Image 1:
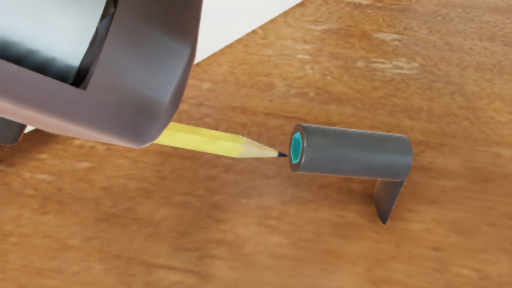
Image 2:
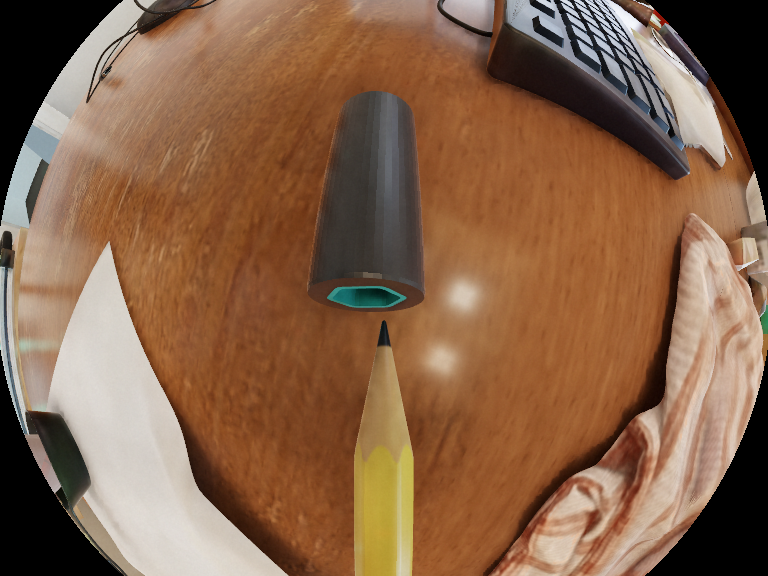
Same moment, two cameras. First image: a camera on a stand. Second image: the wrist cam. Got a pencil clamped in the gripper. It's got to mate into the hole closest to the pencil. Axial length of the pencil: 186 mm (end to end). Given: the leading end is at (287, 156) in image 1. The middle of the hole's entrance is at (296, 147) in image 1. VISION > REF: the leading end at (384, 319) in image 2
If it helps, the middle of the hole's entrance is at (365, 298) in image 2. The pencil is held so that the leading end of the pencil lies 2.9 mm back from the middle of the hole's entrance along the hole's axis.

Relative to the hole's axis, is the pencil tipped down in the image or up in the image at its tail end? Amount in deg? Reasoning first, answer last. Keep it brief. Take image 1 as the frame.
Leading end at (287, 156)
30 mm back along its center line: (206, 140)
If it were straight, that would be at (202, 148)
The difference has a component of 8.1 px up in the image
At about 3.02 px/mm, that's 8.1 / 3.02 = 2.7 mm
Its tail end leans asin(2.7 / 30) = 5° that way, so its leading end points down in the image
=> 5° up
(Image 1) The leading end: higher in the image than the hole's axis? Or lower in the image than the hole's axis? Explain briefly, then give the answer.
Leading end at (287, 156), hole at (296, 147)
Gap along the axis ≈ 2.9 mm
Pushed straight in, it lands at (295, 156)
Its miss has a component of 8.8 px down in the image
Scale that way ≈ 2.83 px/mm
Offset = 8.8 / 2.83 = 3.1 mm
=> Lower
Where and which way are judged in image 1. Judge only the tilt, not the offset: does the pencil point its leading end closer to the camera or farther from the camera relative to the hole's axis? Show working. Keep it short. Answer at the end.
If it were straight, the pencil would be seen about 73° from end-on
It's seen about 64° from end-on
Its tail end leans 73 - 64 = 9° closer to the camera, so its leading end points farther from the camera
=> Farther
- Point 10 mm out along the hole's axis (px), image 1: (268, 145)
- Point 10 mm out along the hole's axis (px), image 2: (363, 367)
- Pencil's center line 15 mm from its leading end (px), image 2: (383, 422)
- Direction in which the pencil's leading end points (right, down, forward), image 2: [0.00, -0.88, 0.48]
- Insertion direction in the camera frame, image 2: [0.02, -0.95, 0.32]
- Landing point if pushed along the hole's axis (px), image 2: (384, 301)
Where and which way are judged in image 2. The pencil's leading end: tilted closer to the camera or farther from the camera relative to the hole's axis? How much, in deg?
10° farther
